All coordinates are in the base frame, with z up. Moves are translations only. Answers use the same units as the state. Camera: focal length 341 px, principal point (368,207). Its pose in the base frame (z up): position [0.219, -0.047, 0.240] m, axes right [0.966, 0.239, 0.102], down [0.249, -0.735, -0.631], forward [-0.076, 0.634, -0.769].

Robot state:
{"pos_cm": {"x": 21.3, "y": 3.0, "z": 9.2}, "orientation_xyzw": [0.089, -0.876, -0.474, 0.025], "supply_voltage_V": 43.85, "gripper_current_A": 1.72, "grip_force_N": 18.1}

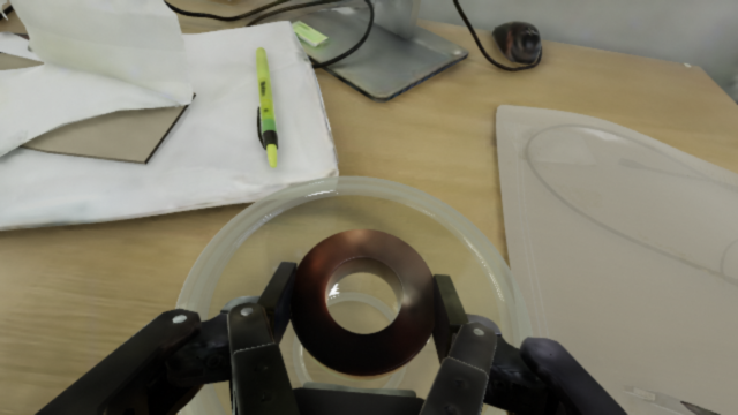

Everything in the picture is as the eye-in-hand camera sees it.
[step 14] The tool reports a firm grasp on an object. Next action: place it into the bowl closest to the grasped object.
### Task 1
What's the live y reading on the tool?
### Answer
3.0 cm
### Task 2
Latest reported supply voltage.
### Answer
43.85 V
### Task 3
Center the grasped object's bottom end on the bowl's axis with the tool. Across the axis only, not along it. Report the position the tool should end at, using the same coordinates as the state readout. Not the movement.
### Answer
{"x": 21.1, "y": 3.6, "z": 9.2}
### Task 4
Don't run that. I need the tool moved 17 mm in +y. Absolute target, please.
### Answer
{"x": 21.3, "y": 4.7, "z": 9.2}
